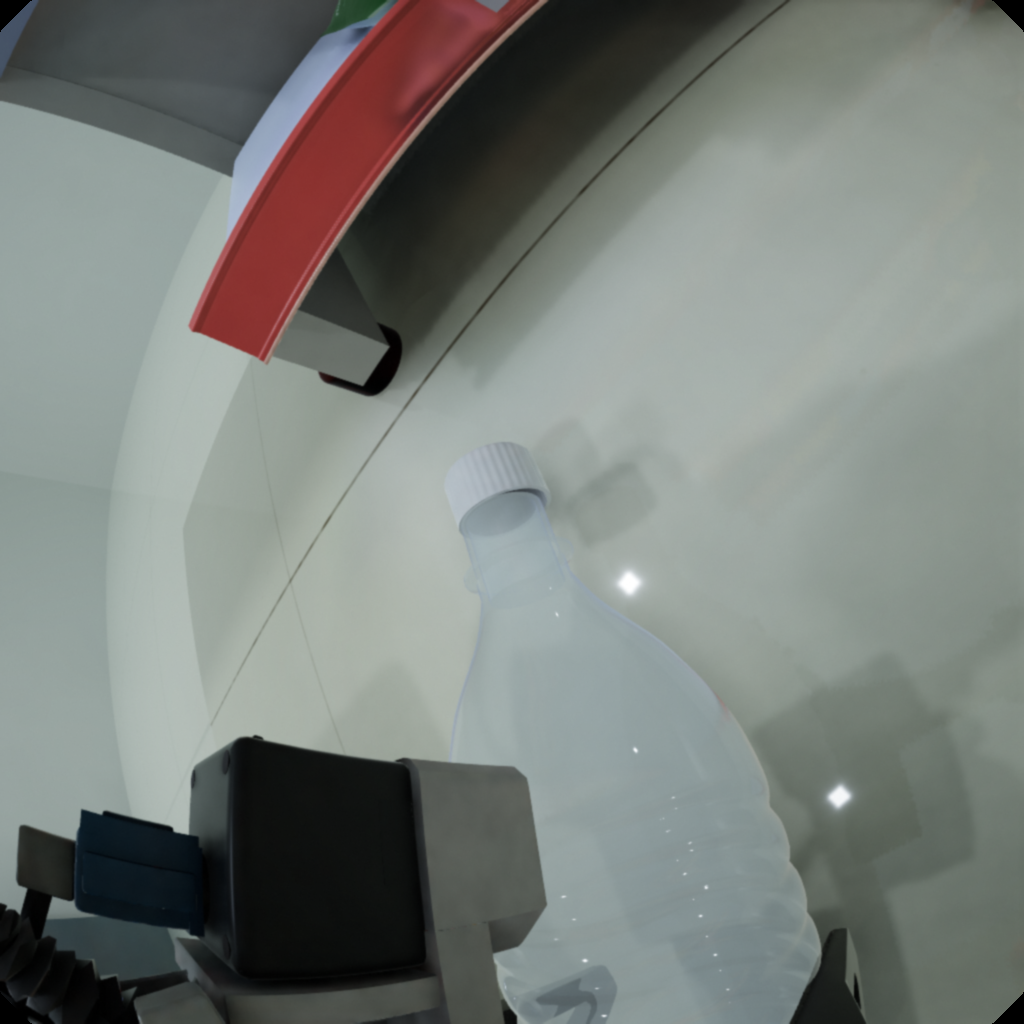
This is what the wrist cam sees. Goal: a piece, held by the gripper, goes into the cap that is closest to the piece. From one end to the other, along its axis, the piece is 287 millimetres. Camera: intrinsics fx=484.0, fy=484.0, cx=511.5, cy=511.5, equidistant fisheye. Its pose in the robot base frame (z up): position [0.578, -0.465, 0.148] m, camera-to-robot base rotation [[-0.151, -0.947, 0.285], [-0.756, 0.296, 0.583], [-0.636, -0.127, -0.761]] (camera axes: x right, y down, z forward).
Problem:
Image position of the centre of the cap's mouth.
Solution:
x=505, y=514

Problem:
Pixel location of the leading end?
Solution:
x=501, y=516

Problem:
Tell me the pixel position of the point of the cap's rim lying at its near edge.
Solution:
x=497, y=494

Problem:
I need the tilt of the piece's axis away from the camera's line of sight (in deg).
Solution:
61.7

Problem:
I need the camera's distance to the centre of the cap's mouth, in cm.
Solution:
14.8 cm

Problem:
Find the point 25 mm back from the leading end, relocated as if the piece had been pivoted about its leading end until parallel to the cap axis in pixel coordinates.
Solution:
x=532, y=592

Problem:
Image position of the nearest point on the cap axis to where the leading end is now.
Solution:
x=507, y=519

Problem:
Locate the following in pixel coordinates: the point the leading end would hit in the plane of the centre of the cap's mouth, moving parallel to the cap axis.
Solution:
x=499, y=511

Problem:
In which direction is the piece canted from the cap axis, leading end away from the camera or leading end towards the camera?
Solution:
Away

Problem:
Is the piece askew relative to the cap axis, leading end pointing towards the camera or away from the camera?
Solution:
Away

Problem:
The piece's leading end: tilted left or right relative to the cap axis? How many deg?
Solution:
2.4° right

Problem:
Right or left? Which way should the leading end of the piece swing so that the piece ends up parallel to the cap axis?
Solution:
Left

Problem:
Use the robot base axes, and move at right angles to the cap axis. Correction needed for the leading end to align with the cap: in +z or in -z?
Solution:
-z

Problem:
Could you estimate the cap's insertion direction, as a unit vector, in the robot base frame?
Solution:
[0.96, 0.27, 0.00]

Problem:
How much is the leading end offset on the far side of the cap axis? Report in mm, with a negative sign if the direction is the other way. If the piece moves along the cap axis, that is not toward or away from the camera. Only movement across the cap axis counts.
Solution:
-4

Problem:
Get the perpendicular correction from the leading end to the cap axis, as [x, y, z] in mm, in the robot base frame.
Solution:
[-0.2, 0.8, -3.7]
